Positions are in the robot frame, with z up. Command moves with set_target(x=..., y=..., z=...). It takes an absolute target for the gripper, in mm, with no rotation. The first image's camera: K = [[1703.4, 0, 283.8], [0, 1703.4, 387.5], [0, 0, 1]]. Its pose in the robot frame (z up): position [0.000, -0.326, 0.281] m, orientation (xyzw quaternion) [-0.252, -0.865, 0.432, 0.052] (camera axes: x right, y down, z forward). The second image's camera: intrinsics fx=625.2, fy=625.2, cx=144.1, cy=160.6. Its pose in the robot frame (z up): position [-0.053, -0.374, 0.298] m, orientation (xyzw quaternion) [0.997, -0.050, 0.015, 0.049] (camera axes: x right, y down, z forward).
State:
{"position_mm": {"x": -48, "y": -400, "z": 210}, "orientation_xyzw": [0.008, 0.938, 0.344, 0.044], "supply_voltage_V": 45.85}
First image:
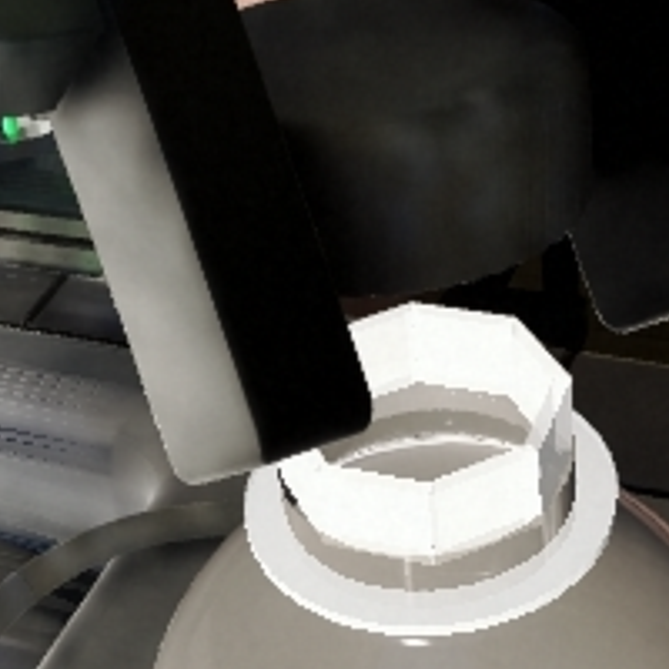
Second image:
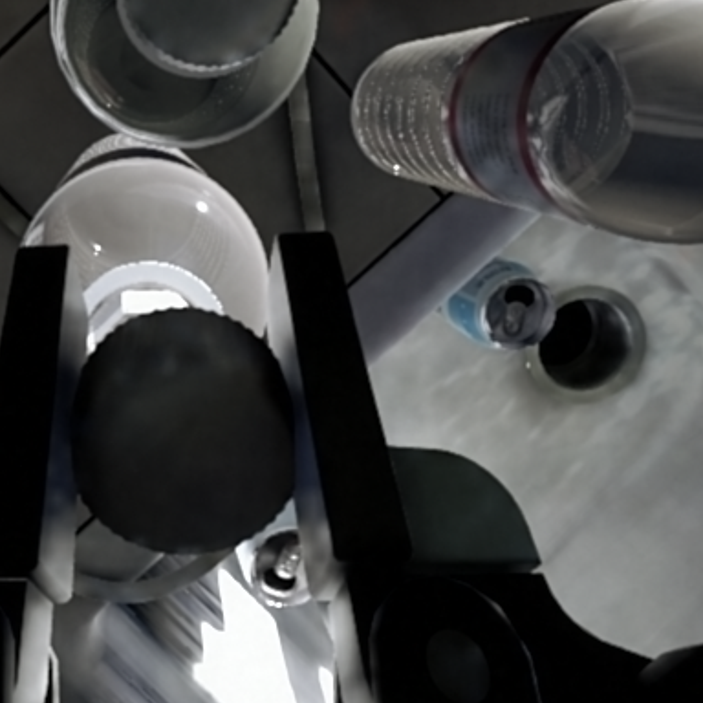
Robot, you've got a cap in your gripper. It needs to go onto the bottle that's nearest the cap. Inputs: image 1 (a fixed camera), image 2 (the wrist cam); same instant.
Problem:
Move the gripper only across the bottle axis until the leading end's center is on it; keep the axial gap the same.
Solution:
set_target(x=-52, y=-404, z=210)
